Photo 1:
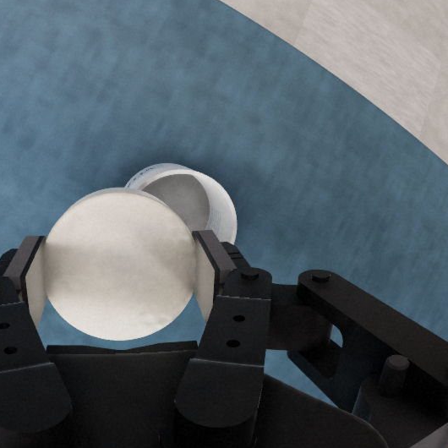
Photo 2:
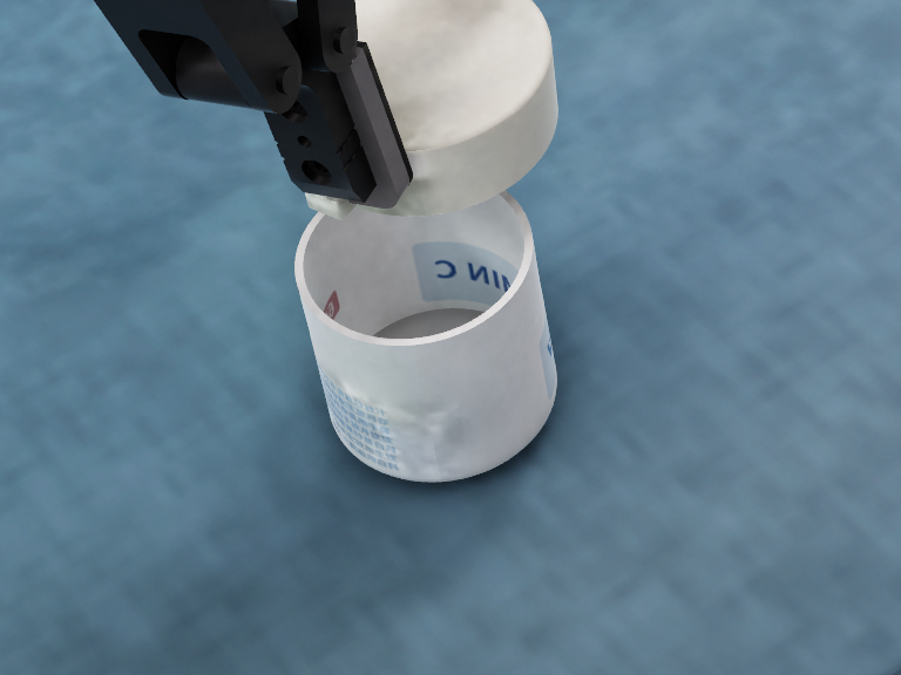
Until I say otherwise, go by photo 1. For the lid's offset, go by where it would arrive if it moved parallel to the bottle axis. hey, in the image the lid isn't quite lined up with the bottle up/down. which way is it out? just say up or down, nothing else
down
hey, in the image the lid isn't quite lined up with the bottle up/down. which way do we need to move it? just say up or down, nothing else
up
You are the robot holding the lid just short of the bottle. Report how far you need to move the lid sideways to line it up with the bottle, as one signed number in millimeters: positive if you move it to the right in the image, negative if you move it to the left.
+24.9 mm
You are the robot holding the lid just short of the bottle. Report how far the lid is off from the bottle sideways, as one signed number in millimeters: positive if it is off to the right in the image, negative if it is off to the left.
-24.9 mm
